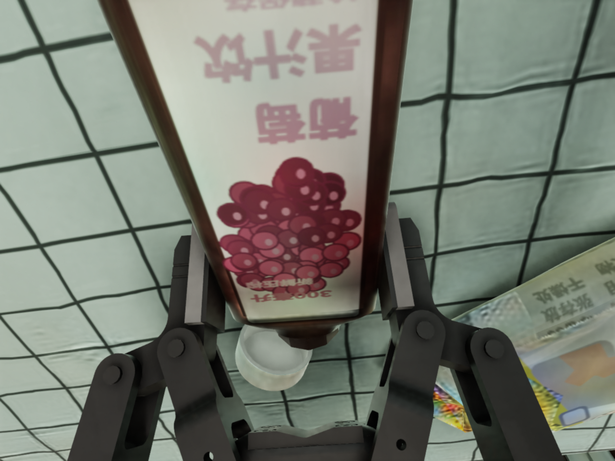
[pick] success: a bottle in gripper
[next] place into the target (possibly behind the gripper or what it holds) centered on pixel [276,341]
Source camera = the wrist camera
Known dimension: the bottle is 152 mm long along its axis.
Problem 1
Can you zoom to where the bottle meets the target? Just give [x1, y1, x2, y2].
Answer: [180, 120, 470, 410]
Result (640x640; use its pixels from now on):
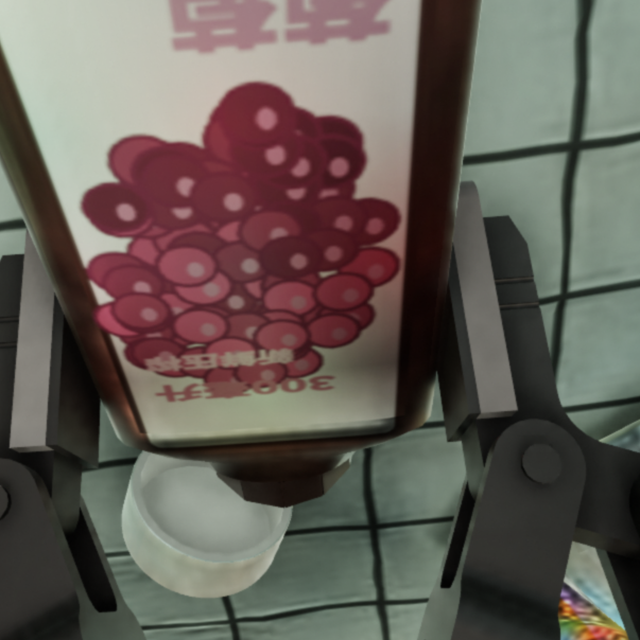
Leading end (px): x=282, y=438
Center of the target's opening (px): x=213, y=488
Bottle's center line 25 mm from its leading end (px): x=272, y=372
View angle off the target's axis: 40°
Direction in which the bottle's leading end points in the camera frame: [0.07, 0.68, 0.73]
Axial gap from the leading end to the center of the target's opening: 19.6 mm
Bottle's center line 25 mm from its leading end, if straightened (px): x=315, y=354
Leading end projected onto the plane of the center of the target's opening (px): x=258, y=495
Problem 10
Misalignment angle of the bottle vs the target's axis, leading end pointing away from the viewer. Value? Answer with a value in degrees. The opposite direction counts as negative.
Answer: 18
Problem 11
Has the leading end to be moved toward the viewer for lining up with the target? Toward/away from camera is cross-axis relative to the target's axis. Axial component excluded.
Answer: Yes
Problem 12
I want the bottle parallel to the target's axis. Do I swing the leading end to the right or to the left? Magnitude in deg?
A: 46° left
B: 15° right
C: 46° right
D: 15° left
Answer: D
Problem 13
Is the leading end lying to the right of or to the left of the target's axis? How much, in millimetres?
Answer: 10.2 mm right
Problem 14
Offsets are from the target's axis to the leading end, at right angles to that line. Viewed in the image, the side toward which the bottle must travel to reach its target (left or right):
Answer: Left
